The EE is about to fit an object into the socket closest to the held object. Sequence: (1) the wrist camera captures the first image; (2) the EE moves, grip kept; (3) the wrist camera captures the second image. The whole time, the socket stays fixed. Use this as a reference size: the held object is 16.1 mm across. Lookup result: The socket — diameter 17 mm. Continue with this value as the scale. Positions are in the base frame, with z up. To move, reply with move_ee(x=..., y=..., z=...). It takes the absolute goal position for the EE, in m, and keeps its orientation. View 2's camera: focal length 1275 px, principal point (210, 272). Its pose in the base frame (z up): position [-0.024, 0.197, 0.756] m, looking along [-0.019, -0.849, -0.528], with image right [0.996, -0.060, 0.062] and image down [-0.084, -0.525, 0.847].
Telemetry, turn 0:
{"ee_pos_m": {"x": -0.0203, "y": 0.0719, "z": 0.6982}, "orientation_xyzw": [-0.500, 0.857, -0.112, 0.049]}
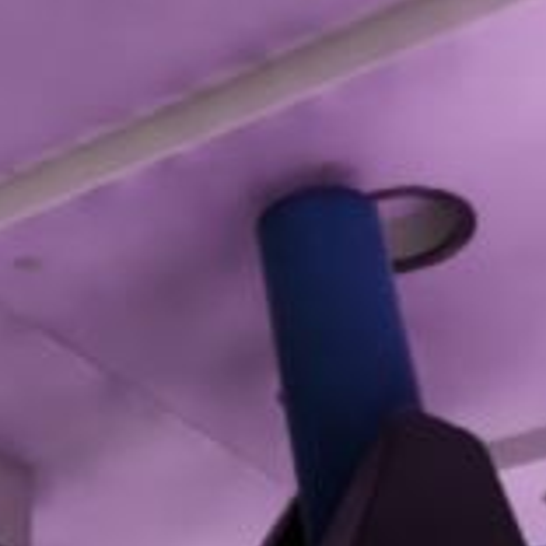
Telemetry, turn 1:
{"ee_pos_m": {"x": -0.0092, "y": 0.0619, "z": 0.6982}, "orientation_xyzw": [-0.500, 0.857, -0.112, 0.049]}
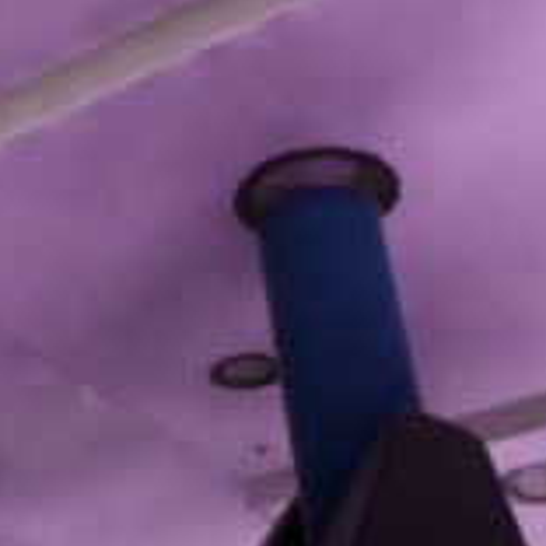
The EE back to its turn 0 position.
move_ee(x=-0.0203, y=0.0719, z=0.6982)
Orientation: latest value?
[-0.500, 0.857, -0.112, 0.049]
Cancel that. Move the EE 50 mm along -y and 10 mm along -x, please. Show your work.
Now at {"x": -0.0092, "y": 0.0619, "z": 0.6982}
Move by {"x": -0.0100, "y": -0.0500, "z": 0.0000}
x: -0.0092 - 0.0100 = -0.0192
y: 0.0619 - 0.0500 = 0.0119
z: 0.6982 + 0.0000 = 0.6982
Answer: move_ee(x=-0.0192, y=0.0119, z=0.6982)
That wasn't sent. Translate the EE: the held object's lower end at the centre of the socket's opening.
move_ee(x=-0.0088, y=0.0601, z=0.6934)
